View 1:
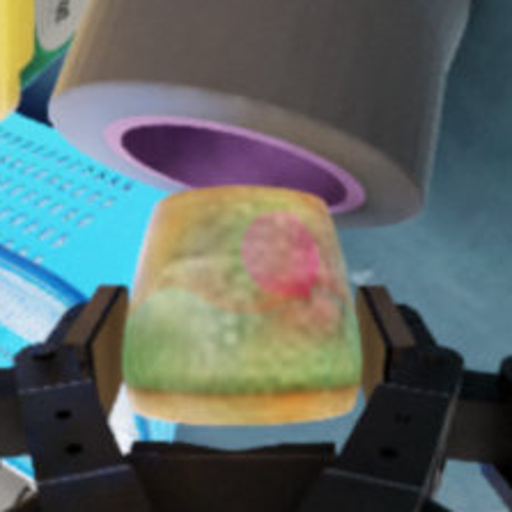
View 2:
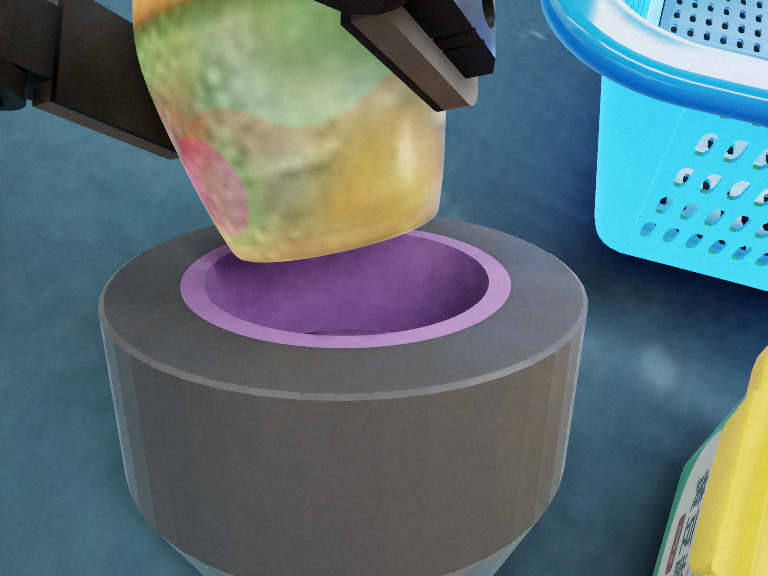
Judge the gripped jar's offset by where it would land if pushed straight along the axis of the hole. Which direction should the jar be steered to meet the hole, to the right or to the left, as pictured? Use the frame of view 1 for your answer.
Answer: It should be steered to the left.
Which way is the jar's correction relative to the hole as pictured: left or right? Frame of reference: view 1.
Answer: Left
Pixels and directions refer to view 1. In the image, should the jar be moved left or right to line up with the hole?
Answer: Left
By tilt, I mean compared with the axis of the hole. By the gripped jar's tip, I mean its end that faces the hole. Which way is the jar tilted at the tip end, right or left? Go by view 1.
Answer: Left
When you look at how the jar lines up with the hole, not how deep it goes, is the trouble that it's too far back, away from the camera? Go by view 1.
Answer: Yes
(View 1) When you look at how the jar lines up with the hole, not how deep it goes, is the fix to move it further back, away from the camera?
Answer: No
